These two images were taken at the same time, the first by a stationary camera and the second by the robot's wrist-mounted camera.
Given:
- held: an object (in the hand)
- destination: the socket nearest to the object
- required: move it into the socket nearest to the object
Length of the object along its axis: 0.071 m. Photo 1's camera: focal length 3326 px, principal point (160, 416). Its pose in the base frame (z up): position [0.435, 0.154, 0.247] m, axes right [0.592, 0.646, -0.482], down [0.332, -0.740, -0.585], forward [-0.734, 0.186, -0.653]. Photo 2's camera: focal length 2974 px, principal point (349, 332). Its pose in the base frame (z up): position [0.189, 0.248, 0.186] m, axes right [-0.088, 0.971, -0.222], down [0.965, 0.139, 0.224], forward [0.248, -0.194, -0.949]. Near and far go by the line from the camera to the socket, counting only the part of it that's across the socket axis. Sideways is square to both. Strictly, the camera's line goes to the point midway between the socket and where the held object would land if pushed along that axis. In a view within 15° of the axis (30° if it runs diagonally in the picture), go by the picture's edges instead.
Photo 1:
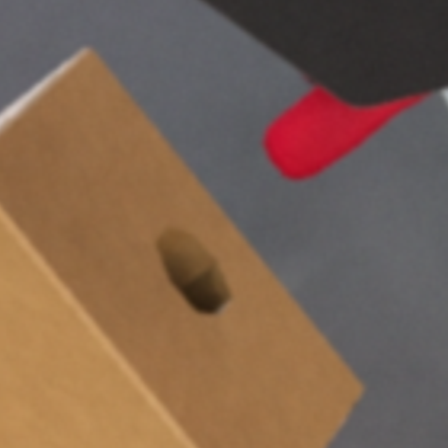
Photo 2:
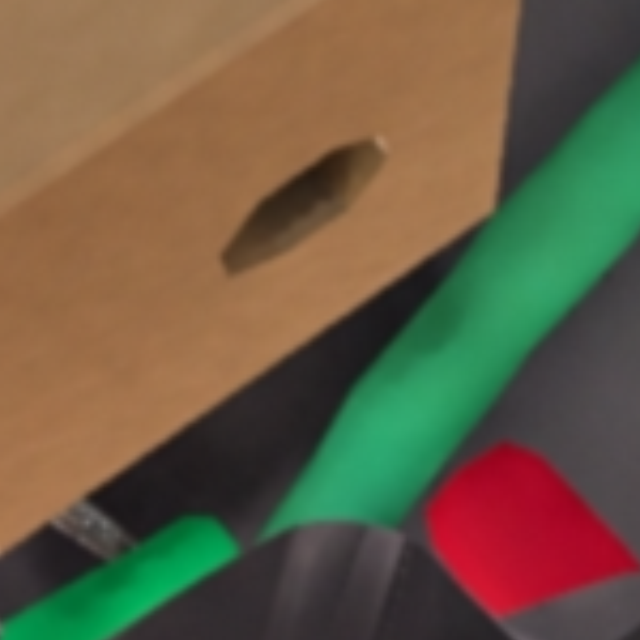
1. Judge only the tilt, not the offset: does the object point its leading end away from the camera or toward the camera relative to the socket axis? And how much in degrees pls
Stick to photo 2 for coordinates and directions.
2° toward
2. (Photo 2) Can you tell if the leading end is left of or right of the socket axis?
Left
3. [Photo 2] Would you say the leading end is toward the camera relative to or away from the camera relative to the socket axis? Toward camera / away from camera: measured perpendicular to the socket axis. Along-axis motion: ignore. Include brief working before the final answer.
Photo 2: leading end at (459, 468), socket at (304, 206)
Photo 1: leading end at (276, 160), socket at (194, 272)
Let g be the gap along the axis, d the offset away from photo 2's camera, and s the offset to the right in photo 2
s ≈ -1.6 mm
In photo 2 it looks 12.5 mm out along the axis: 0.96 g + 0.29 d = 12.5
In photo 1 it looks -3.7 mm across the axis (down is positive): 0.95 d - 0.31 s = -3.7
Solving: g = 14.4 mm, d = -4.4 mm
Final answer: Toward
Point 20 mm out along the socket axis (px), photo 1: (361, 152)
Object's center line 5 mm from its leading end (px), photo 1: (320, 130)
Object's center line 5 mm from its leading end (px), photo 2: (534, 563)
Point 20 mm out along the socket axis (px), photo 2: (581, 565)
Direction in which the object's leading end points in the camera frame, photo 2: [-0.61, -0.77, 0.21]
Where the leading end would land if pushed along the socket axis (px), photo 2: (257, 205)
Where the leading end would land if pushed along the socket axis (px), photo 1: (156, 246)
